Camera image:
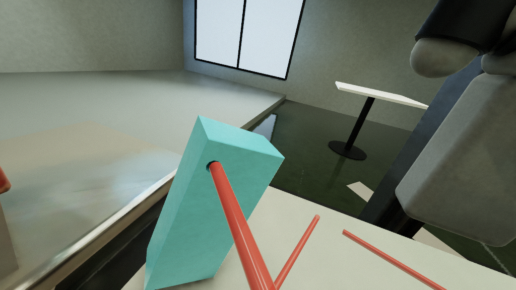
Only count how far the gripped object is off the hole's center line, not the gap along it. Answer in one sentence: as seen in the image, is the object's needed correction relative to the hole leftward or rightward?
Its needed correction is leftward.

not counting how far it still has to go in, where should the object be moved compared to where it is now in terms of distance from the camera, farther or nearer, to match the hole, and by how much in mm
farther, 2.3 mm

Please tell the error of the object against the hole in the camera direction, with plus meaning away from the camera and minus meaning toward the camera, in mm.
-2.3 mm

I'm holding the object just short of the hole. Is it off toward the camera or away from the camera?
It's off toward the camera.
